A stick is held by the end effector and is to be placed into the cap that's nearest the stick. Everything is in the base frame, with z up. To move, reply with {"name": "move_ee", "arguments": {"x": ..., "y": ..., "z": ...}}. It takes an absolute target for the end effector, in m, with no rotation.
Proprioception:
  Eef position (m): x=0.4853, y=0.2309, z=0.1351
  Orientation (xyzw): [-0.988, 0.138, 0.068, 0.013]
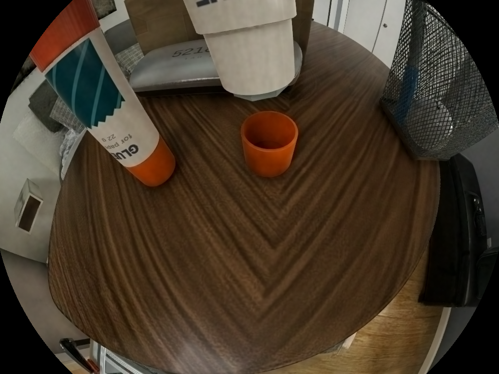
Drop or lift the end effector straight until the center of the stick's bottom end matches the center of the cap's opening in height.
{"name": "move_ee", "arguments": {"x": 0.4853, "y": 0.2309, "z": 0.1084}}
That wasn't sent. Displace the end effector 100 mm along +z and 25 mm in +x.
{"name": "move_ee", "arguments": {"x": 0.5103, "y": 0.2309, "z": 0.2351}}
